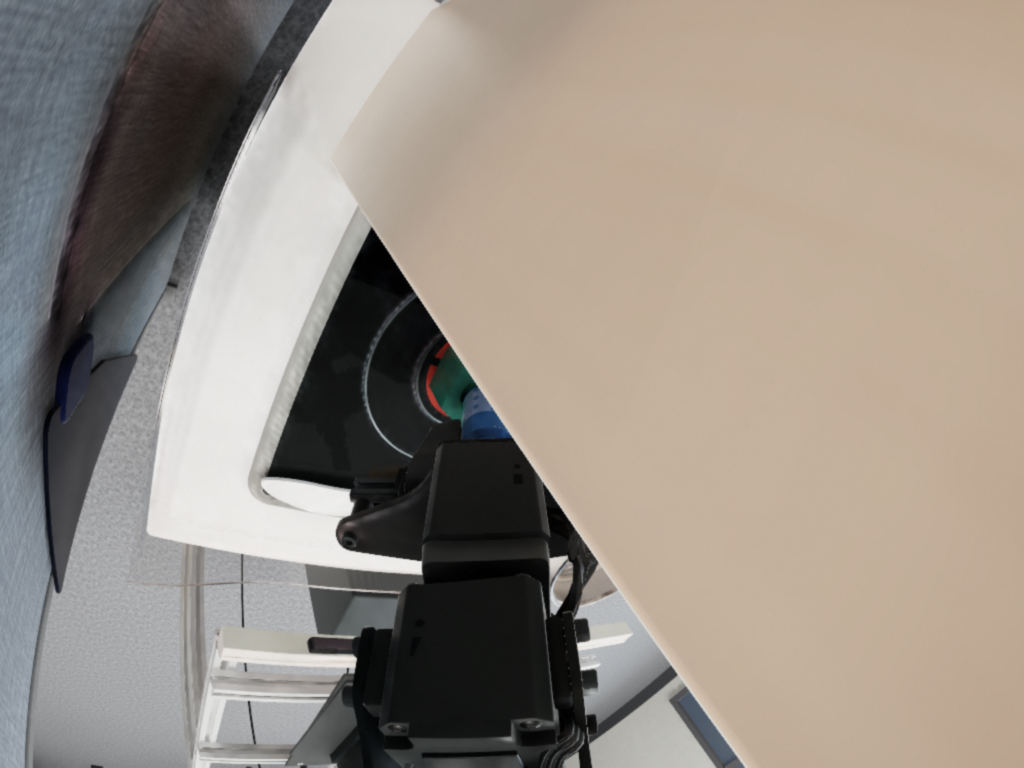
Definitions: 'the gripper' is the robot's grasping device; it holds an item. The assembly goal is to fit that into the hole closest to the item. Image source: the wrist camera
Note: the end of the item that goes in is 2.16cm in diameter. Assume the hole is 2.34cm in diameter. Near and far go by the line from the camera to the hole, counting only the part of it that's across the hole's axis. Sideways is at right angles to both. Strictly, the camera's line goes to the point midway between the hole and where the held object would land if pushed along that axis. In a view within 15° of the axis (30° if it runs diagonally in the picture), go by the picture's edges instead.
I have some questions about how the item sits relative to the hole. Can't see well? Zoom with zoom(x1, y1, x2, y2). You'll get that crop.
zoom(420, 350, 520, 450)
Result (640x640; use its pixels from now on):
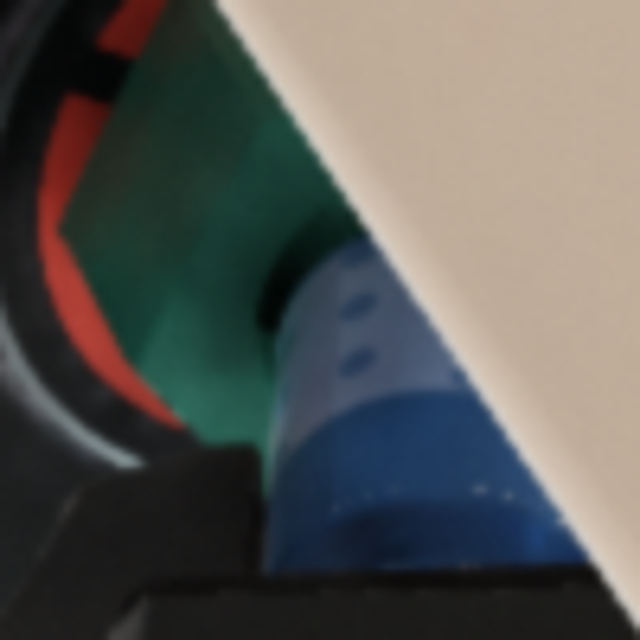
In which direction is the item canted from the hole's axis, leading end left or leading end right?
Right
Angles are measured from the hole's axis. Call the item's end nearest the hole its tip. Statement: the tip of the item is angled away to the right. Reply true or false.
true
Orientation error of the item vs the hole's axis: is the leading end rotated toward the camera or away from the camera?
Away
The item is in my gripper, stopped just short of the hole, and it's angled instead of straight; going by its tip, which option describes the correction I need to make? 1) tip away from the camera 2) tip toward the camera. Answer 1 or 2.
2
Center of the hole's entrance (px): (414, 302)
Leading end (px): (436, 343)
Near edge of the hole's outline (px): (340, 192)
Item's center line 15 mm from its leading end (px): (437, 480)
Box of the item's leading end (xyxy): [279, 213, 593, 466]
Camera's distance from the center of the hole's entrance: 21.8 cm
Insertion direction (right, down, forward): [-0.41, -0.52, 0.75]
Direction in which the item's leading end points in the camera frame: [-0.04, -0.56, 0.83]
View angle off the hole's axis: 40.4°
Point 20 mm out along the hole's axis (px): (527, 468)
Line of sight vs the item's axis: 36.3°
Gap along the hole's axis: 4.7 mm
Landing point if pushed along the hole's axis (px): (411, 306)
